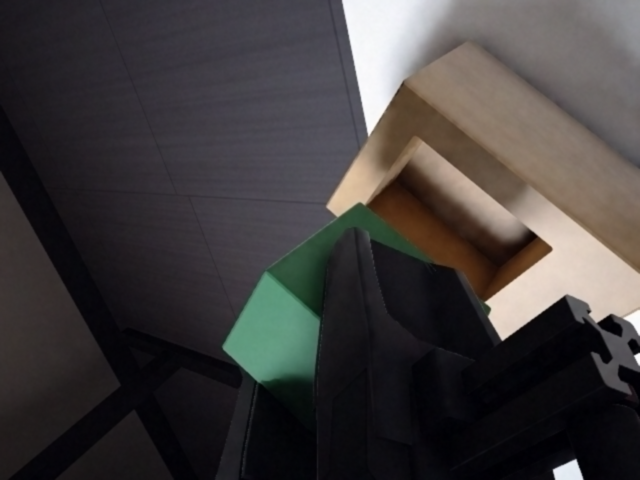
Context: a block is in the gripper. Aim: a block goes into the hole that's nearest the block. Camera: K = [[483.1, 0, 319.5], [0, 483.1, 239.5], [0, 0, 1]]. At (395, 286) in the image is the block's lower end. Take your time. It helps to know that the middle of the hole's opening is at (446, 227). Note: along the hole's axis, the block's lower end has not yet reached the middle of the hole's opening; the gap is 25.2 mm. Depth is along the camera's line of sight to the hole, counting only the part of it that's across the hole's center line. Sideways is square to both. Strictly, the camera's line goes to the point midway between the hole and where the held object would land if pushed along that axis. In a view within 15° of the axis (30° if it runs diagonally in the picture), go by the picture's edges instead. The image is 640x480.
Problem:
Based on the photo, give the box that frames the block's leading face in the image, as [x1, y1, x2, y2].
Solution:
[314, 199, 493, 367]
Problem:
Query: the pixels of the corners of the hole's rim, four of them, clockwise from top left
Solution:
(414, 134), (554, 249), (475, 309), (360, 210)
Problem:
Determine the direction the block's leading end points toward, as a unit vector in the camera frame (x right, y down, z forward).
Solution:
[0.50, -0.38, 0.78]
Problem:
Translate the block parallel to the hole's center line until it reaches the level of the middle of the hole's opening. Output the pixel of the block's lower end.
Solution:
(436, 236)
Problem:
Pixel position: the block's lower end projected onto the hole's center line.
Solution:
(406, 278)
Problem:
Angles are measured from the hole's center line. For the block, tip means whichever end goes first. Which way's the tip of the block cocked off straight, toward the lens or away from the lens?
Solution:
Away
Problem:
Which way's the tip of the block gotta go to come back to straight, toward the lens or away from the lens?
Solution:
Toward
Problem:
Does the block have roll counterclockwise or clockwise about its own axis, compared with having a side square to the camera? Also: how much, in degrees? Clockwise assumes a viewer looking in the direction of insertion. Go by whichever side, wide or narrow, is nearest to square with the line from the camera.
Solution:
0°
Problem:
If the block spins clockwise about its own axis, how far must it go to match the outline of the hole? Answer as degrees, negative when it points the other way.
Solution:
3
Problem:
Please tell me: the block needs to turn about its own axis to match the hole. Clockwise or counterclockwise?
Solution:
clockwise
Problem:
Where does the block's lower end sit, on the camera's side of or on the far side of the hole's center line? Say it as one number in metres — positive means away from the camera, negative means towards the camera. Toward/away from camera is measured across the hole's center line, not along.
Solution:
0.0045
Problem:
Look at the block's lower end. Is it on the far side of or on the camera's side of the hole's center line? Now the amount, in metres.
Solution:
far side, 0.0045 m
